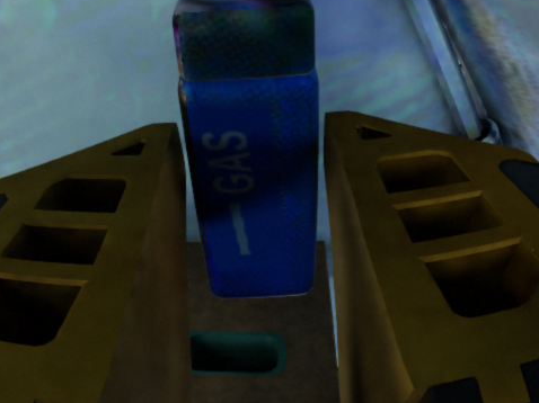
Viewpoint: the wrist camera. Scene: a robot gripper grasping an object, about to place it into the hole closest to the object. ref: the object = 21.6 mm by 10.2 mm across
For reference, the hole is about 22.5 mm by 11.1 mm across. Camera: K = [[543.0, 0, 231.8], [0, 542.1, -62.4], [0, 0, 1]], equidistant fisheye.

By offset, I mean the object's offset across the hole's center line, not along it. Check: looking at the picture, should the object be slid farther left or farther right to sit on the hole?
Farther left
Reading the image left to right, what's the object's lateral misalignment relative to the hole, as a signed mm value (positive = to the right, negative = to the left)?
+7.9 mm
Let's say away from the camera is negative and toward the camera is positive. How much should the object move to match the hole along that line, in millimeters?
+1.7 mm
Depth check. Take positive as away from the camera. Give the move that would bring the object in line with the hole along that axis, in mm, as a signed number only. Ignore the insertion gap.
-1.7
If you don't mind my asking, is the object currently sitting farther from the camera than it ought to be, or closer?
farther
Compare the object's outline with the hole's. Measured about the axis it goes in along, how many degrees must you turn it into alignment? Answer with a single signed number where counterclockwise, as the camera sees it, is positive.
-2 degrees
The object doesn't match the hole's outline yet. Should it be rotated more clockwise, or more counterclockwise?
It should be rotated more clockwise.
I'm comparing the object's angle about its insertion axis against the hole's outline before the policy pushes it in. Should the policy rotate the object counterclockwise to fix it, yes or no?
No.
